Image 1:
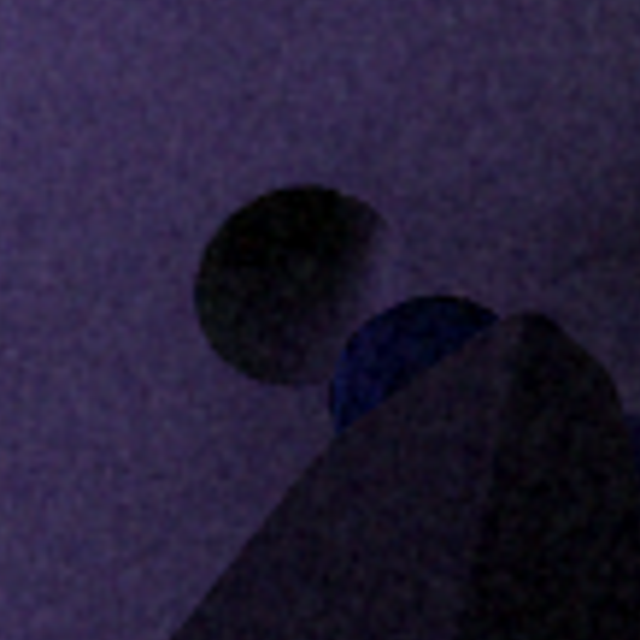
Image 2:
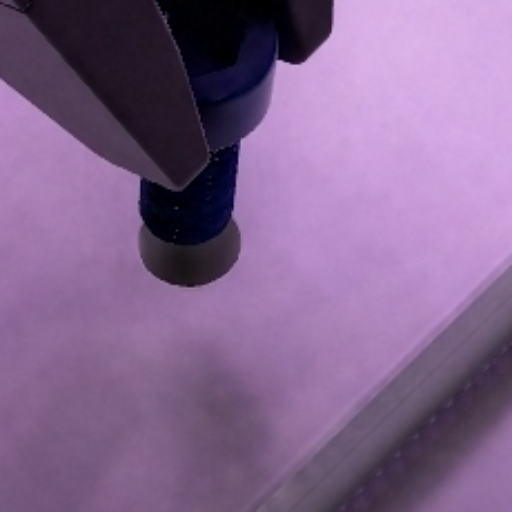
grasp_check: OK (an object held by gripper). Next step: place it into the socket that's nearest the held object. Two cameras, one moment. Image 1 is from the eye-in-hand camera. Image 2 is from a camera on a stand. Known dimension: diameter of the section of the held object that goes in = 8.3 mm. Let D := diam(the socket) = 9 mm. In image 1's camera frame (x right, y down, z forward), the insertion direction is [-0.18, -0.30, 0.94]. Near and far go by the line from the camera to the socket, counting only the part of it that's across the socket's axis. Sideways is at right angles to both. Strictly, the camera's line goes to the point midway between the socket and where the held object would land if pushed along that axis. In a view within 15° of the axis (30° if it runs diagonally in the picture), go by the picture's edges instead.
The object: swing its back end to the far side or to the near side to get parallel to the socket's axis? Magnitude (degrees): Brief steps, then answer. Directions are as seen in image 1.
If it were straight, the object would be seen about 26° from end-on
It's seen about 25° from end-on
Its back end leans 26 - 25 = 1° to the near side, so its leading end points to the far side
So: far side, 1°
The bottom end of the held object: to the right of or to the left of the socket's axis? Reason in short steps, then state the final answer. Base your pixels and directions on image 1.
Leading end at [423, 385], socket at [302, 288]
Gap along the axis ≈ 10.4 mm
Pushed straight in, it lands at [372, 290]
Its miss has a component of 61.4 px right
Scale that way ≈ 23.29 px/mm
Offset = 61.4 / 23.29 = 2.6 mm
So: right
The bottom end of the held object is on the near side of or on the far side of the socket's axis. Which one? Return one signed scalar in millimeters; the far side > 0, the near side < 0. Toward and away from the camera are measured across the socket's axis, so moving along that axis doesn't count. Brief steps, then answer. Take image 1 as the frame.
Image 1: leading end at [423, 385], socket at [302, 288]
Image 2: leading end at [185, 207], socket at [189, 242]
Let g be the gap along the axis, d the offset away from image 1's camera, and s the offset to the right in image 1
s ≈ 2.6 mm
In image 1 it looks 5.7 mm out along the axis: 0.41 g + 0.91 d - 0.02 s = 5.7
In image 2 it looks 3.0 mm out along the axis: 0.54 g - 0.4 d - 0.74 s = 3.0
Solving: g = 10.3 mm, d = 1.7 mm
So: 1.7
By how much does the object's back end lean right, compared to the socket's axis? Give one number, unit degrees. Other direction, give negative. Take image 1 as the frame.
5
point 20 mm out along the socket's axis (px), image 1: [398, 482]
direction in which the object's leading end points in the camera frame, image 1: [-0.24, -0.23, 0.94]
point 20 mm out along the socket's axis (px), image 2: [185, 115]
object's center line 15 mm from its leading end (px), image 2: [196, 120]
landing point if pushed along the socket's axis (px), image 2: [187, 271]
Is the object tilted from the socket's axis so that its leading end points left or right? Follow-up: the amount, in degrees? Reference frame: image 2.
left, 4°
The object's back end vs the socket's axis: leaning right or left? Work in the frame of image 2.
right
